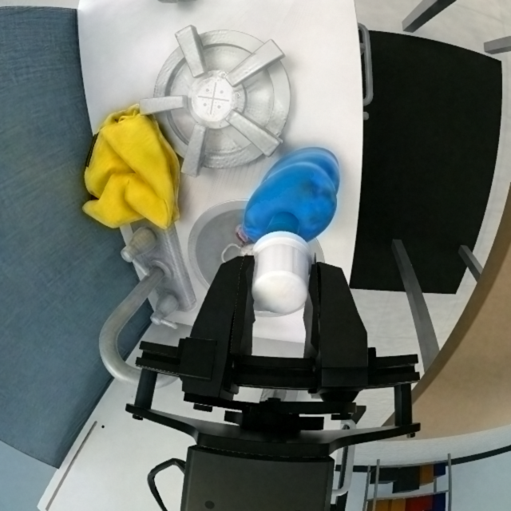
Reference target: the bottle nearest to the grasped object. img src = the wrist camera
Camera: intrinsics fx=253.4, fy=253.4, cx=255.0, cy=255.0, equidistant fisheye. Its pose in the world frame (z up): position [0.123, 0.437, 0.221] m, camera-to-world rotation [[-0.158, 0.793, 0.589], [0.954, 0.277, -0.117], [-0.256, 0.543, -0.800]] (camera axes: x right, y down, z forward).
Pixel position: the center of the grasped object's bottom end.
[281, 257]
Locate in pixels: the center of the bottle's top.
[281, 236]
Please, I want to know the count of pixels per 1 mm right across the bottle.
2.1
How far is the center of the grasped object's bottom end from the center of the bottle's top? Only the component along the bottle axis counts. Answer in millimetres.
19 mm
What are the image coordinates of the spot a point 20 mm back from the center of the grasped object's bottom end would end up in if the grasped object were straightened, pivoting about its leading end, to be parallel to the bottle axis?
[271, 287]
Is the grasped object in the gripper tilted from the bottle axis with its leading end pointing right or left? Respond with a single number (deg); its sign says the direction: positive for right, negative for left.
-8
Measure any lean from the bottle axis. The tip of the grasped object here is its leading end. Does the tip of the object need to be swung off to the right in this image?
Yes.
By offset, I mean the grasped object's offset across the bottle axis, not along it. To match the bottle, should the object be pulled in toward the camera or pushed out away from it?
Pushed out
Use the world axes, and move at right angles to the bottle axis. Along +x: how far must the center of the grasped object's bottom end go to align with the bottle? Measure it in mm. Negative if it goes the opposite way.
1
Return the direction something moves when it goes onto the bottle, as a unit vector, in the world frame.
[0.00, 0.00, -1.00]
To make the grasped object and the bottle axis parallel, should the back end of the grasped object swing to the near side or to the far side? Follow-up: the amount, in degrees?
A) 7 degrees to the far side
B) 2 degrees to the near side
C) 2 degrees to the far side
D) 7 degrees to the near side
C
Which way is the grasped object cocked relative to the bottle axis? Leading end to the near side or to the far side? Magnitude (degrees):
far side, 2 degrees
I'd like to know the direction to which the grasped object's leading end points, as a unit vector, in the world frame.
[0.03, -0.15, -0.99]
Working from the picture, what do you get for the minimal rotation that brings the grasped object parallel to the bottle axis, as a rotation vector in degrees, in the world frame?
[8, 2, 0]
